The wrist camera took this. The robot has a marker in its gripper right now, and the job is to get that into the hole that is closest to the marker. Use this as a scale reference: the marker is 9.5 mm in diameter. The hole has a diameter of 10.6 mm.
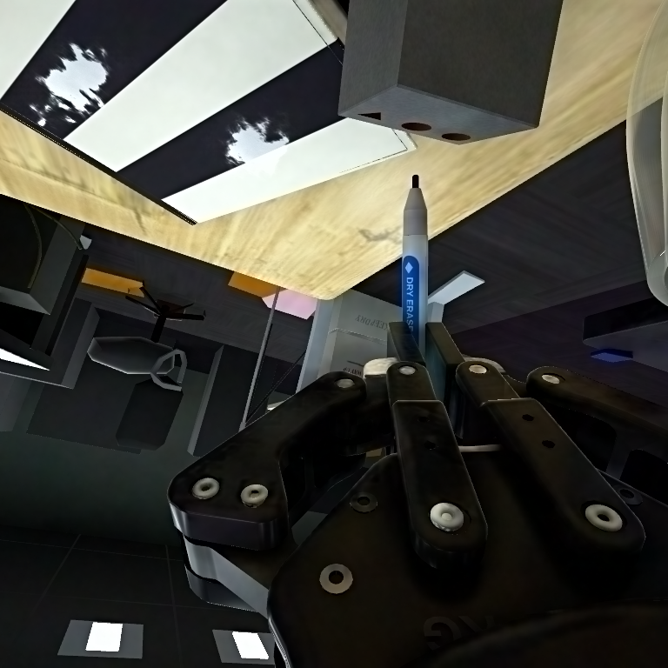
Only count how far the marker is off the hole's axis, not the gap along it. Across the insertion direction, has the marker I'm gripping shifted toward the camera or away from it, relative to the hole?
It has shifted away from the camera.
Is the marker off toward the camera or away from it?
away
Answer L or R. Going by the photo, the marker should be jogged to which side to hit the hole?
L
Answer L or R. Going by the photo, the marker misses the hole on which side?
R
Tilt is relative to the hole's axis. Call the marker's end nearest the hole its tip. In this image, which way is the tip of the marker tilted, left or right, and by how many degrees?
Left, 8 degrees
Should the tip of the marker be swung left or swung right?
It should be swung right.
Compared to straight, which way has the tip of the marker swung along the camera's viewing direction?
Away from the camera
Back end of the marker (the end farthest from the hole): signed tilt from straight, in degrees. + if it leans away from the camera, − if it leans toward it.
-4°
